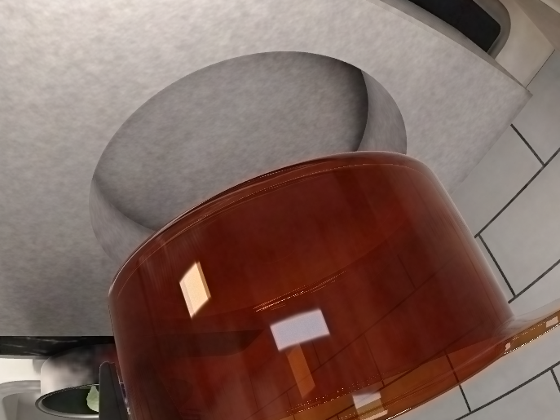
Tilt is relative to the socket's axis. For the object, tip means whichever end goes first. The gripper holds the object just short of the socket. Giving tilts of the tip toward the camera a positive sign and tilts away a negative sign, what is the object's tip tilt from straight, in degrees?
+14°
